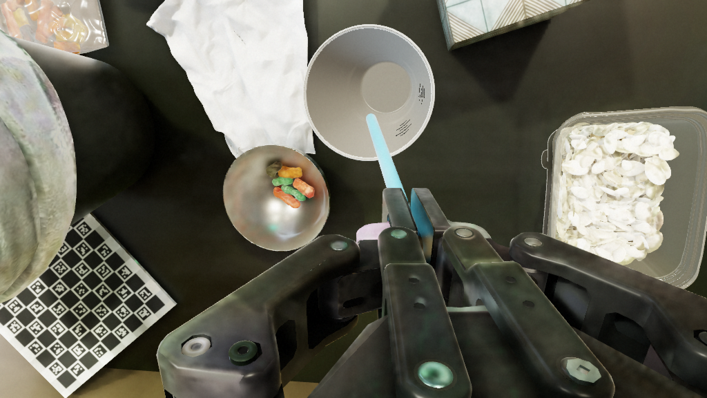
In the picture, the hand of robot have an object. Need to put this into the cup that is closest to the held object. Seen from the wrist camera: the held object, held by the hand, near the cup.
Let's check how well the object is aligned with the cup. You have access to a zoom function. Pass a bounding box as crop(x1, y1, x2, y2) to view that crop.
crop(240, 0, 560, 320)
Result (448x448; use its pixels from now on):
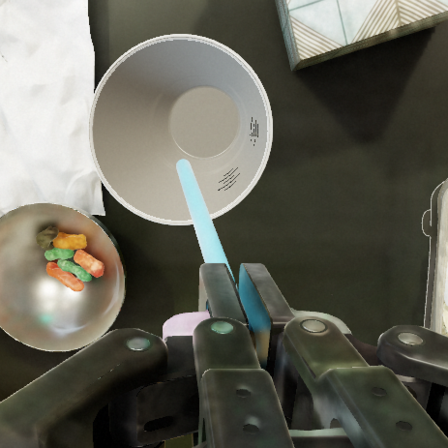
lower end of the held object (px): (183, 165)
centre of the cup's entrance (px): (177, 133)
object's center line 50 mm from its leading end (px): (194, 198)
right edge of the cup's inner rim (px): (268, 134)
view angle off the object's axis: 16.9°
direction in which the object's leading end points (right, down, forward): [-0.06, -0.45, 0.89]
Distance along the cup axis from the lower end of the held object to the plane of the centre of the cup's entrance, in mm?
Hard to tell when looking along the axis: probably 10 to 43 mm. A look from the side would help.
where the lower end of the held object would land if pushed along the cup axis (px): (187, 161)
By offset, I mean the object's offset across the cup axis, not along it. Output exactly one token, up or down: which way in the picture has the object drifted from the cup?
down
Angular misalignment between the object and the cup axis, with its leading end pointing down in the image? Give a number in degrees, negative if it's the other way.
-10.5
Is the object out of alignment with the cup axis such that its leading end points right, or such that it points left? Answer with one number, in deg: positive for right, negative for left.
-12.2
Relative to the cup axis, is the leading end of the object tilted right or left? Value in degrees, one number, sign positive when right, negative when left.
-12.2
